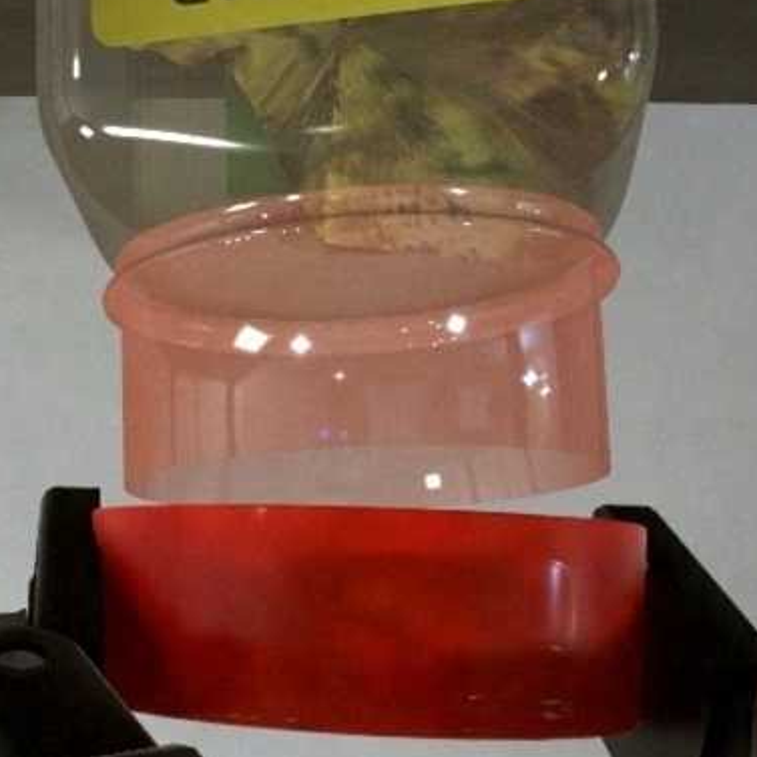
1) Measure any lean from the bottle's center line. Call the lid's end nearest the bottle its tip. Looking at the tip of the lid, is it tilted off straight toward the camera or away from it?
Toward
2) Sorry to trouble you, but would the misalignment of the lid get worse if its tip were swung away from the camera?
No
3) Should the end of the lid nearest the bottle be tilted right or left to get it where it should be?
left
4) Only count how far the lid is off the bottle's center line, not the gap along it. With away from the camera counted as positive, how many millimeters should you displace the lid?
-2.8 mm
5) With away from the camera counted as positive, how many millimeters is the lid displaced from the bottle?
2.8 mm
